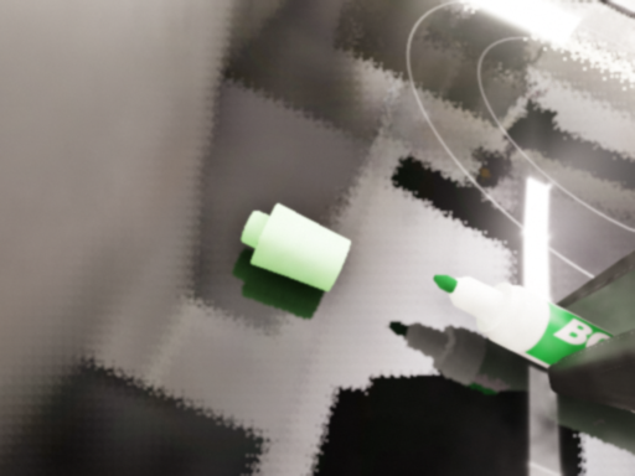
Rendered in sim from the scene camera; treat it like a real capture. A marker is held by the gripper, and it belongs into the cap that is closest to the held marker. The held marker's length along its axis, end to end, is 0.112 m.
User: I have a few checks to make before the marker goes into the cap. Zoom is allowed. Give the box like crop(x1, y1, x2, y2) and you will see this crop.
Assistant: crop(290, 130, 600, 440)
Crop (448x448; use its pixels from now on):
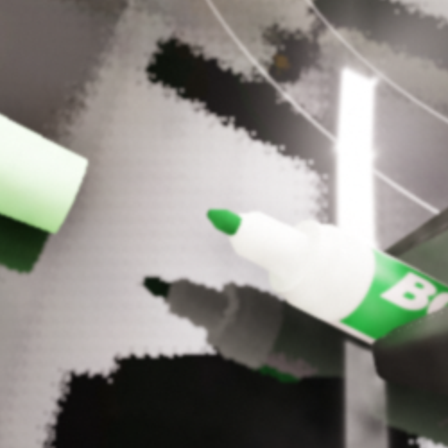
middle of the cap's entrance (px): (70, 196)
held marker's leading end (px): (208, 212)
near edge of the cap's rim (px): (73, 199)
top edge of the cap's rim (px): (85, 163)
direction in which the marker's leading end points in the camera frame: [-0.89, -0.45, -0.07]
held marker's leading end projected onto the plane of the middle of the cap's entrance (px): (88, 158)
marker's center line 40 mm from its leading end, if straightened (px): (394, 295)
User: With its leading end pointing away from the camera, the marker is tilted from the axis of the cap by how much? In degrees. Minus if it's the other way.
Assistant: -3
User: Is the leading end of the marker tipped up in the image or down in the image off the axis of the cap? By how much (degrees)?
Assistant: up, 3 degrees
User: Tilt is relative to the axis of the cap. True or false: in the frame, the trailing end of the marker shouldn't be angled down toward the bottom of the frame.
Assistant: True
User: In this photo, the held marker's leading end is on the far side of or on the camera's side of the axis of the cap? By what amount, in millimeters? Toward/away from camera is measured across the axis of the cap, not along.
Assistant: Unclear from this view: somewhere between 13 mm to the camera's side and 2 mm to the far side. A closer look or another angle would help.
